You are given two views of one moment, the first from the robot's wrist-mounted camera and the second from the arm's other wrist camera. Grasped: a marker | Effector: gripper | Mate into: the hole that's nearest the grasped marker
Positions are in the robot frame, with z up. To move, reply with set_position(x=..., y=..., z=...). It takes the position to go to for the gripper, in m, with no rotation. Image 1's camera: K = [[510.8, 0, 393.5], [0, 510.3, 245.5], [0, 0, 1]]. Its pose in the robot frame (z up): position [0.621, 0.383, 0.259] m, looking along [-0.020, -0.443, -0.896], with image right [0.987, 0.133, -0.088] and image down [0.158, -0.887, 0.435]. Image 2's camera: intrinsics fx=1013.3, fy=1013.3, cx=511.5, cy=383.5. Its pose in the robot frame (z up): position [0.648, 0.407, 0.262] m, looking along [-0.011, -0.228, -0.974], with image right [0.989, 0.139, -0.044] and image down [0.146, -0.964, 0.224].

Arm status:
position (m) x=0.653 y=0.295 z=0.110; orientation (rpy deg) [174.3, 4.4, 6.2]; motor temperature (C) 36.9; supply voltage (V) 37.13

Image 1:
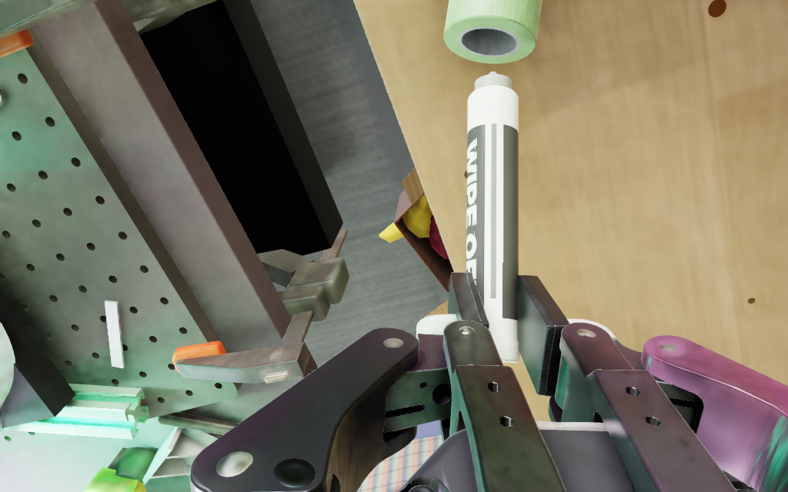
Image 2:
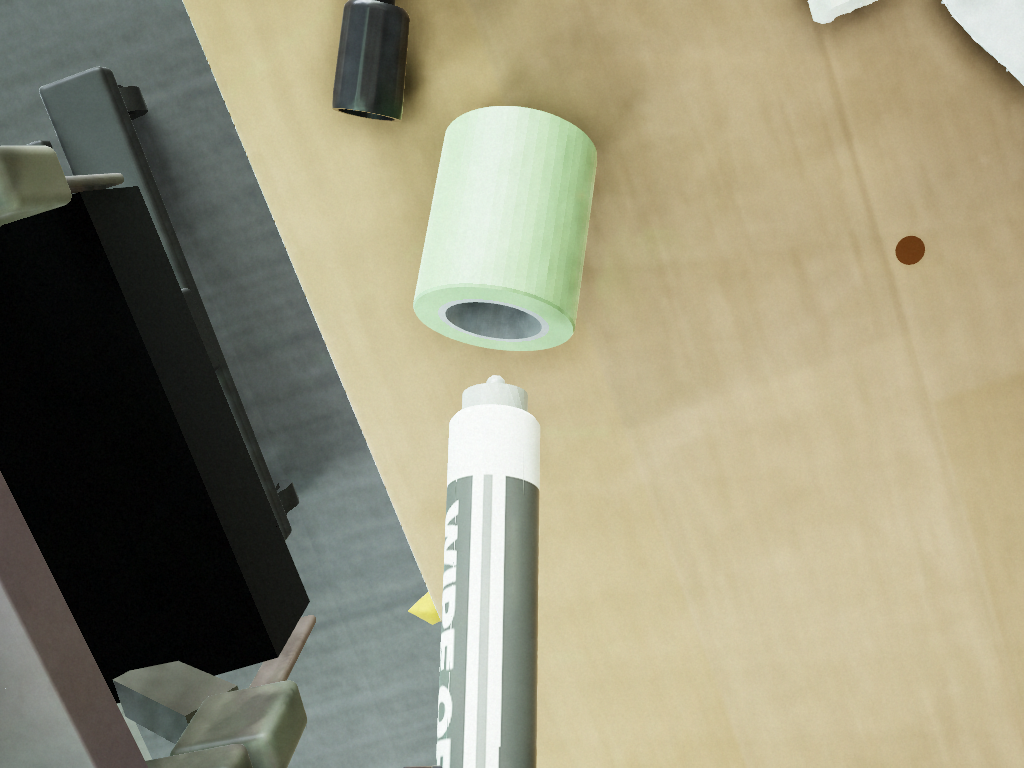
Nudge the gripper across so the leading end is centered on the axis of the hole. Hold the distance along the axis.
set_position(x=0.651, y=0.292, z=0.105)
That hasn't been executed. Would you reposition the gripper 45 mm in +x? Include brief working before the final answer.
Now at x=0.653 y=0.295 z=0.110
Move by x=0.045 y=0.000 z=0.000
x: 0.653 + 0.045 = 0.698
y: 0.295 + 0.000 = 0.295
z: 0.110 + 0.000 = 0.110
Answer: set_position(x=0.698, y=0.295, z=0.110)
